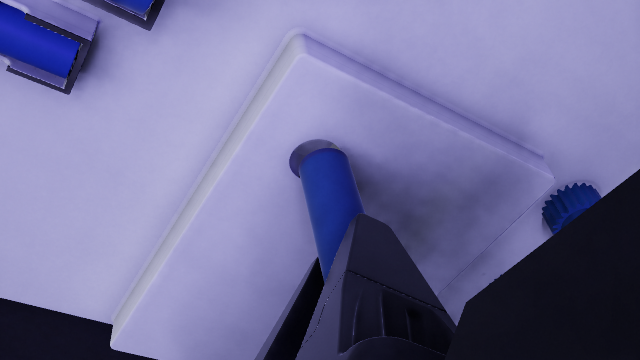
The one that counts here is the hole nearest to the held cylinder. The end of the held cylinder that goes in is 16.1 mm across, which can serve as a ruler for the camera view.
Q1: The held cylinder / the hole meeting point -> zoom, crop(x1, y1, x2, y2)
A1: crop(210, 90, 390, 270)
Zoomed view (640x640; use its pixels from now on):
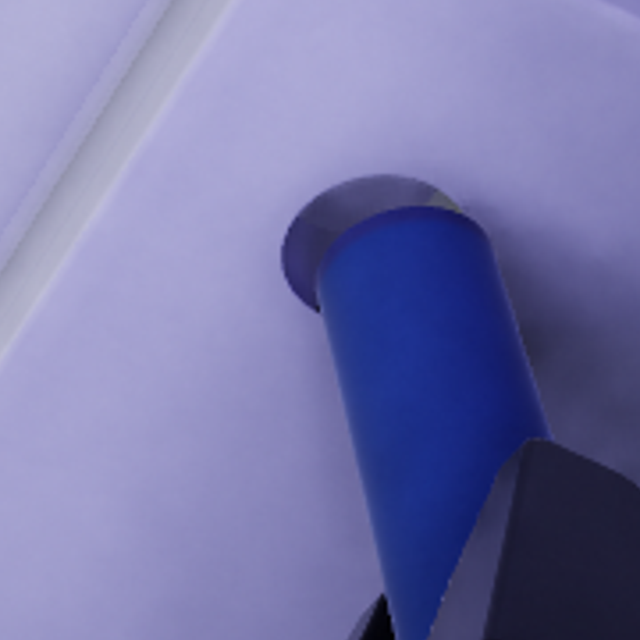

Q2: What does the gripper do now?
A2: Swing the held cylinder's tail end 3 degrees left and 6 degrees towards the camera, pivoting on its leading end. Shift the held cylinder 2 mm left. Then guide it straight in.

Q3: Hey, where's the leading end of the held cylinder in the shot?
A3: x=404, y=268

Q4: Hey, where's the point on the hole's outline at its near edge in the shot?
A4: x=362, y=178

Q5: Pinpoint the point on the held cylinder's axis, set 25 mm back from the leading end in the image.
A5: x=462, y=485

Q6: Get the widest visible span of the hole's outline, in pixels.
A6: 187 px

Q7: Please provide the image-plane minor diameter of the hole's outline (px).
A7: 146 px

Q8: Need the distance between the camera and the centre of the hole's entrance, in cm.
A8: 19.4 cm

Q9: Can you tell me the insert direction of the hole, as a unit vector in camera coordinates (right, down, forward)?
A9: [-0.12, -0.65, 0.75]

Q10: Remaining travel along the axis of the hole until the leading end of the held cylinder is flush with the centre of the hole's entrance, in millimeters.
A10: 3 mm

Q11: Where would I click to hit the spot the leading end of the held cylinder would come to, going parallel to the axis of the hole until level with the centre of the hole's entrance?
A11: x=400, y=250

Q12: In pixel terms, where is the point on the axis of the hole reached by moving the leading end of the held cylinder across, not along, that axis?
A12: x=380, y=271

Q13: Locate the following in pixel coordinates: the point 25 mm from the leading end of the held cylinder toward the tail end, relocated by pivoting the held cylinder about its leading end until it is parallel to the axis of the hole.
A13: x=443, y=466
